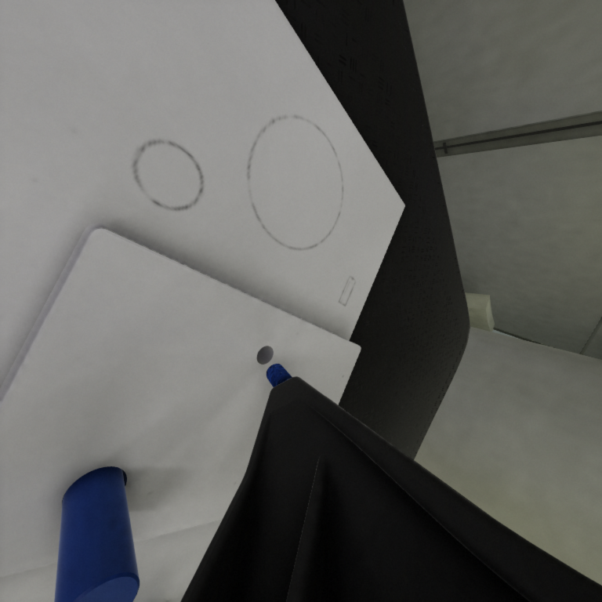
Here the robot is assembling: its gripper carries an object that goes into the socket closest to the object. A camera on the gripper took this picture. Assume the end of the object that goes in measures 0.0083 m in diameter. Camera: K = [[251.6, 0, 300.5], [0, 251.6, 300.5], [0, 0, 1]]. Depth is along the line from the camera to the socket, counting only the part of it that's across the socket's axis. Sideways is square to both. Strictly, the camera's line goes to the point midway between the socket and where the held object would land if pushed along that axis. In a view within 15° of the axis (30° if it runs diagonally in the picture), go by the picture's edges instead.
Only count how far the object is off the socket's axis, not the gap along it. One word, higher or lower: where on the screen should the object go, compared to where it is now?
higher
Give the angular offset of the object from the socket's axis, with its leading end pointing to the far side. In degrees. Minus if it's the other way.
15.5
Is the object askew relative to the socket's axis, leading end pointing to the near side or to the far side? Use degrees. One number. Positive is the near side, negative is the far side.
-15.5
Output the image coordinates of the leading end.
[274, 372]
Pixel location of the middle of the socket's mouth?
[265, 355]
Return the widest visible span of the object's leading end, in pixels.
19
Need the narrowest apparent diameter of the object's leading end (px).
16
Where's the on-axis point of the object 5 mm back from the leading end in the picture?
[278, 377]
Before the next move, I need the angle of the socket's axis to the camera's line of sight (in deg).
40.4
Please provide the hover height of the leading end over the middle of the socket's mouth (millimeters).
12
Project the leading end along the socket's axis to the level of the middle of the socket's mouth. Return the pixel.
[261, 361]
